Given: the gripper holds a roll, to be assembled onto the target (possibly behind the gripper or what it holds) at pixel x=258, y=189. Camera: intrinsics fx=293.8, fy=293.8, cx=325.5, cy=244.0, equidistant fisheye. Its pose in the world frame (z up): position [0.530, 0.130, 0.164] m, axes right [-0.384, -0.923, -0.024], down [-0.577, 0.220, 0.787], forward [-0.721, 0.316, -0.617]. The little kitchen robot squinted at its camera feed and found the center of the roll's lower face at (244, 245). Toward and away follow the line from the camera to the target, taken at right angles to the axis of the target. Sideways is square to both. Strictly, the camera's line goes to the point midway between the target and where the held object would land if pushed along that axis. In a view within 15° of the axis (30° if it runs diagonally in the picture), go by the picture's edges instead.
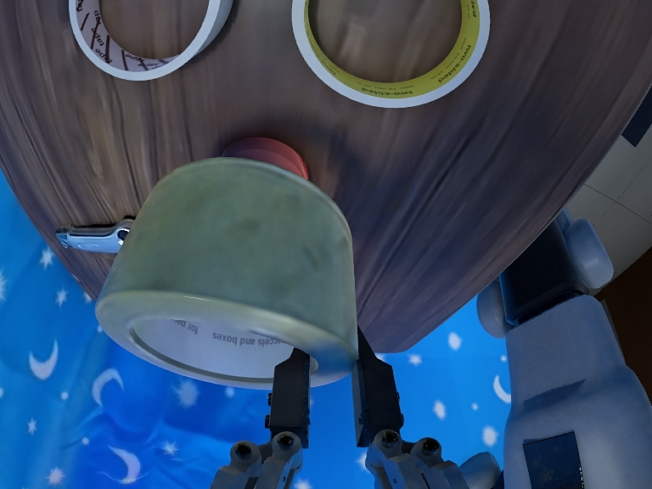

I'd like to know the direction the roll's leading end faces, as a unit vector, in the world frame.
[-0.02, 0.03, -1.00]
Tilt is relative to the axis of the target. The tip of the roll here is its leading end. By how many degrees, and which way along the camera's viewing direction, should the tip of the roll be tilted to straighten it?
2° toward the camera
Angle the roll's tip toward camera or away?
toward
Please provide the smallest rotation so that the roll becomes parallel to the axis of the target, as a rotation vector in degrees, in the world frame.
[-2, -1, 0]
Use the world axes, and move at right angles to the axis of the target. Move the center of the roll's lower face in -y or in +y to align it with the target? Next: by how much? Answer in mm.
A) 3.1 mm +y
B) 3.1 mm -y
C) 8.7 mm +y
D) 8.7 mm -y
C
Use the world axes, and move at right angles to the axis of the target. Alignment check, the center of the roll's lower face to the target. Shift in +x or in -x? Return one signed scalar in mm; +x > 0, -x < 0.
-8.8
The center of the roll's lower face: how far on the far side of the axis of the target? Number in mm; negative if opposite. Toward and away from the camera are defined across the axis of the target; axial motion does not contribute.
-12.4
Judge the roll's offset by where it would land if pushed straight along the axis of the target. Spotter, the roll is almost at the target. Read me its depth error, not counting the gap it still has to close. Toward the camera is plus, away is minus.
+12.4 mm
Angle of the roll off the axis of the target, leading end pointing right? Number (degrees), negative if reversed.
0
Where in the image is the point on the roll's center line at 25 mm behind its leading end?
(235, 284)
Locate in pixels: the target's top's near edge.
(269, 151)
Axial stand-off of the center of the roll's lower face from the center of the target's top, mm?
58.8 mm
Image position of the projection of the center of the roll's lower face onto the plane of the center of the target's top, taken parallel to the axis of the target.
(262, 176)
